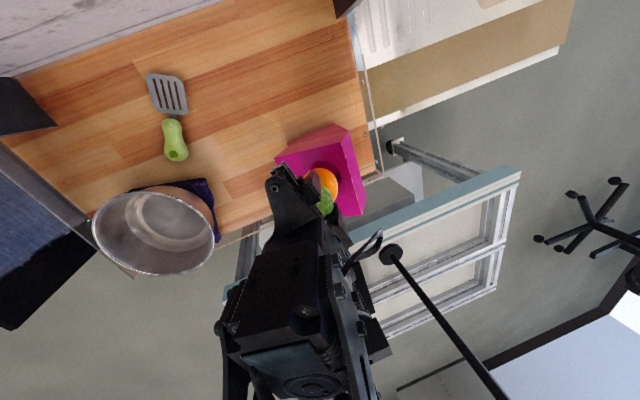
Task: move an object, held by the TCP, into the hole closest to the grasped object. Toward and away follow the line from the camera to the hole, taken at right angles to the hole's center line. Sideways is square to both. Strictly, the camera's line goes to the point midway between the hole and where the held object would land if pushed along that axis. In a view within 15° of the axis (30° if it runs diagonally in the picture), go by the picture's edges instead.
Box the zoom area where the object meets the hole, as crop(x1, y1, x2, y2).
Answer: crop(280, 130, 380, 230)
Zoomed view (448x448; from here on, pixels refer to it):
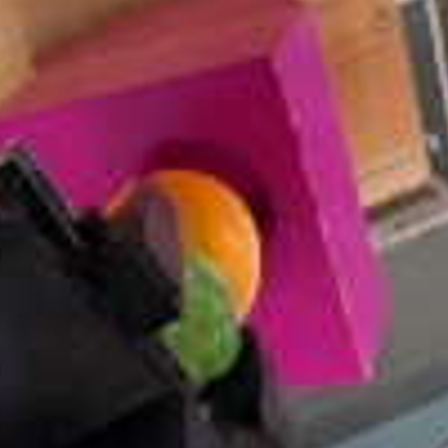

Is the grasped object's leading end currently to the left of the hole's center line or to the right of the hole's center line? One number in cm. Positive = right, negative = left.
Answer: -0.04

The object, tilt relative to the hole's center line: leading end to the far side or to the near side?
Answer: far side

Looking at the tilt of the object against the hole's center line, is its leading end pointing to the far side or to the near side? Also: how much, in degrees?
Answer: far side, 12°

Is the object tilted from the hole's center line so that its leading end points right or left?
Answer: left

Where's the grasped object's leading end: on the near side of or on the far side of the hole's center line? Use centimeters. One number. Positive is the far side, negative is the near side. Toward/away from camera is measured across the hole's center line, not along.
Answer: 0.05

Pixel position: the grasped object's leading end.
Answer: [178, 242]

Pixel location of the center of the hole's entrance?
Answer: [199, 212]

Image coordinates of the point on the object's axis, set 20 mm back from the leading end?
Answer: [174, 282]

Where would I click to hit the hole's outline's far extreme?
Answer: [166, 266]

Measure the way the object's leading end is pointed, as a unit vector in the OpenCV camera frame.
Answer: [0.05, -0.50, 0.86]

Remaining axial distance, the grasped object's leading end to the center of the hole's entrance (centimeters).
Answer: 1.50 cm

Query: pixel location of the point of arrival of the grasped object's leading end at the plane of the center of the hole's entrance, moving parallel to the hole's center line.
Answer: [196, 212]

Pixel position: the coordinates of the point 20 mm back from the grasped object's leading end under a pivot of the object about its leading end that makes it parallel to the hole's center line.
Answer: [151, 288]
